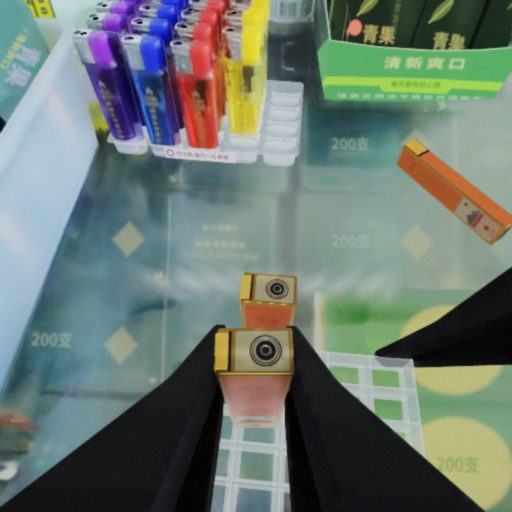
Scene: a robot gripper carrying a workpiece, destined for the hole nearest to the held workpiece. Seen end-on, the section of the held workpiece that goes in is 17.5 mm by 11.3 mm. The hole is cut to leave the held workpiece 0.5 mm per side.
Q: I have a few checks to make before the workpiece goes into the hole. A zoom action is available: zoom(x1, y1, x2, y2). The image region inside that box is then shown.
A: zoom(150, 330, 290, 470)
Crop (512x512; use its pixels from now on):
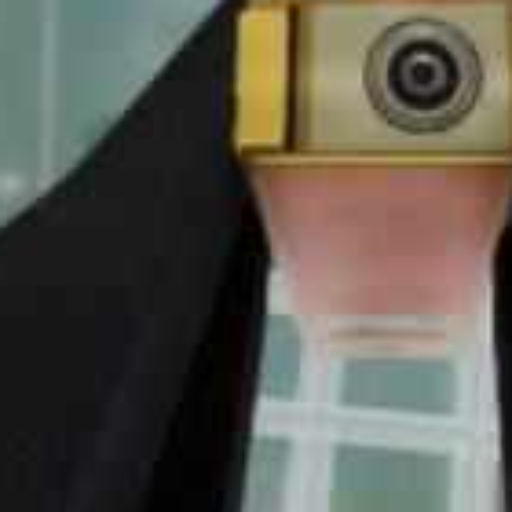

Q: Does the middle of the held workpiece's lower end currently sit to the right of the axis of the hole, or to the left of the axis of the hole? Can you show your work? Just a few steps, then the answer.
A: Bottom at (387, 303), hole at (401, 349)
Gap along the axis ≈ 12.0 mm
Pushed straight in, it lands at (386, 327)
Its miss has a component of 14.9 px to the left
Scale that way ≈ 8.63 px/mm
Offset = 14.9 / 8.63 = 1.7 mm
=> left

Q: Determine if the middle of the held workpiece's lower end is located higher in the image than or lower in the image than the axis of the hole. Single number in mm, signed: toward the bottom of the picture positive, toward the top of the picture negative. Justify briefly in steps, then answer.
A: Bottom at (387, 303), hole at (401, 349)
Gap along the axis ≈ 12.0 mm
Pushed straight in, it lands at (386, 327)
Its miss has a component of 22.5 px toward the top of the picture
Scale that way ≈ 9.18 px/mm
Offset = 22.5 / 9.18 = 2.5 mm
=> -2.5

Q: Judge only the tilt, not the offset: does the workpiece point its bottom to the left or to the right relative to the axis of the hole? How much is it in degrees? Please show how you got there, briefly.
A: Bottom at (387, 303)
50 mm back along its center line: (386, 194)
If it were straight, that would be at (391, 162)
The difference has a component of 5.3 px to the left
At about 12.42 px/mm, that's 5.3 / 12.42 = 0.4 mm
Its back end leans asin(0.4 / 50) = 0° that way
=> 0 degrees

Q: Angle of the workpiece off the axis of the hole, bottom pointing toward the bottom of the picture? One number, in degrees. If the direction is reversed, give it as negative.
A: -3

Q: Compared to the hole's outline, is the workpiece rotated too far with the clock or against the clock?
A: against

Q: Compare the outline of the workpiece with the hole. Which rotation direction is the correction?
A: Clockwise

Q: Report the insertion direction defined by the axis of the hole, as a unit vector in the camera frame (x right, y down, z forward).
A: [-0.01, 0.56, 0.83]

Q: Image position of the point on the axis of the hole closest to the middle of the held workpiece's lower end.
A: (403, 327)

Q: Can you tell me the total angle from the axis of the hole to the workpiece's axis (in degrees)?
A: 3
